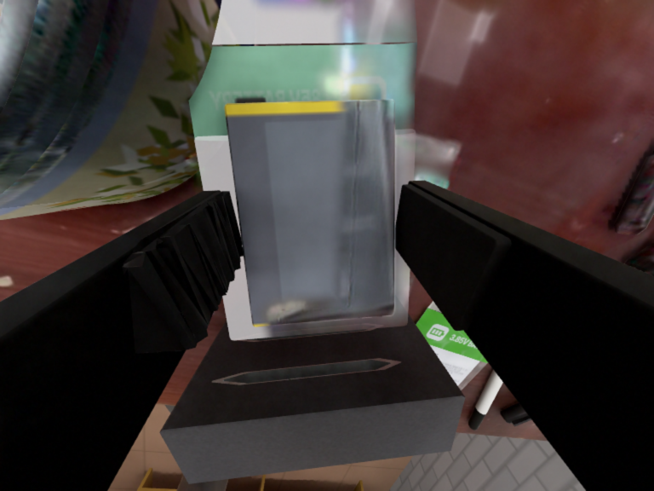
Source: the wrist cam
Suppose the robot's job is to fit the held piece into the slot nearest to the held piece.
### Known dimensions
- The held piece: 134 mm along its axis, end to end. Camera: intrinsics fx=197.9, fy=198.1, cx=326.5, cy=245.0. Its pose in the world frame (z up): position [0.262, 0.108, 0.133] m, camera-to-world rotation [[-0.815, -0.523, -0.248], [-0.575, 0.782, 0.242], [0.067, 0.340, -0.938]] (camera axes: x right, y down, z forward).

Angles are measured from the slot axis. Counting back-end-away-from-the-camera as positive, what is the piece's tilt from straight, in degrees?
11 degrees
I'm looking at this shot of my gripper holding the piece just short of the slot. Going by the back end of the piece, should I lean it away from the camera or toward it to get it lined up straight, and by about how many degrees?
Toward the camera, 11°
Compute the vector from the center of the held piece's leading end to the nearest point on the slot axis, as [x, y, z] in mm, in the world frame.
[6.5, 5.2, -0.3]
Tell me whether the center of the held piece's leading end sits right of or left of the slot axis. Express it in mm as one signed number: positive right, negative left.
8.3
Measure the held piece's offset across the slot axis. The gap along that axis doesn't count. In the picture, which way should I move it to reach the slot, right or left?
left
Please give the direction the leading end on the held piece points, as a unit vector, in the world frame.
[-0.61, 0.77, 0.19]
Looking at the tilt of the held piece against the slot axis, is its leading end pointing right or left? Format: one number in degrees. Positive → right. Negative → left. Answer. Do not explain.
-1
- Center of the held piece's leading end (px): (322, 334)
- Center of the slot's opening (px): (308, 371)
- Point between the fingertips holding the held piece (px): (318, 221)
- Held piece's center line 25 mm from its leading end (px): (317, 282)
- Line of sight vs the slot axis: 38°
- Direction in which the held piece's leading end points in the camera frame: [0.07, 0.98, 0.16]
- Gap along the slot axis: 23.0 mm
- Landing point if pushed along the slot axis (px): (325, 370)
